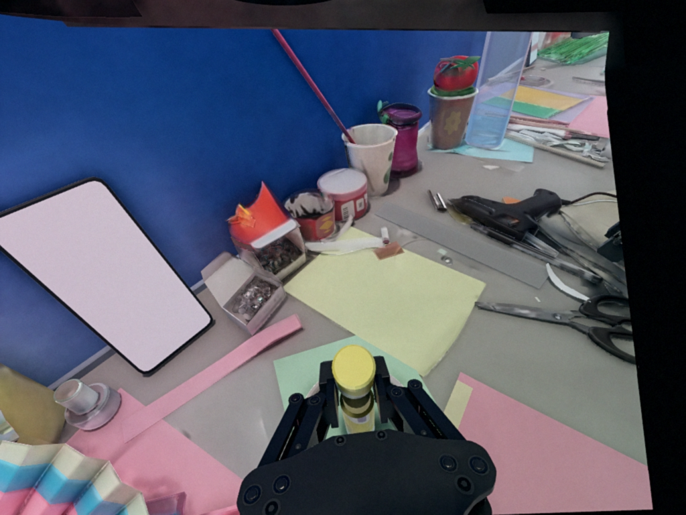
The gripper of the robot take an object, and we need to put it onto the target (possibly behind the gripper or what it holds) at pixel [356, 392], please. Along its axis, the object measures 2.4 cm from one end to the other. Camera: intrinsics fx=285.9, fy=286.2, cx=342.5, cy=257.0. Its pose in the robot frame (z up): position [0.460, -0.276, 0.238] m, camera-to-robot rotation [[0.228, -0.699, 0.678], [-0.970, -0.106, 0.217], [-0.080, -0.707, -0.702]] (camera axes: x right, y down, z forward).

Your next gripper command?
Swing the object's tail end 9.6° away from the camera, pivoting on its lower end. Move the object 2.2 mm toward the camera. Then push it straight on.

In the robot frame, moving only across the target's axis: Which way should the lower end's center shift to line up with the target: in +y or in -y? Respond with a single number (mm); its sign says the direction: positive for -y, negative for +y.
0.6

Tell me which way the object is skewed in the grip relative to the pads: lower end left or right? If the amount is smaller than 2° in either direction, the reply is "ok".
ok

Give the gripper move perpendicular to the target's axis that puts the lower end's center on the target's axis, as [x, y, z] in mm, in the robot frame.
[-2.1, -0.6, 0.0]

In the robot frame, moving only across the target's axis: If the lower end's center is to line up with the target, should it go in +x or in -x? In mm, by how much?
-x, 2.1 mm
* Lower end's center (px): [354, 377]
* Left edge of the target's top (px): [341, 394]
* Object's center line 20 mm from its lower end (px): [353, 367]
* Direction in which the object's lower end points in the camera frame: [0.05, 0.58, 0.81]
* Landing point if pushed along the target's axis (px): [355, 388]
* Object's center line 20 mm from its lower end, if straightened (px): [352, 360]
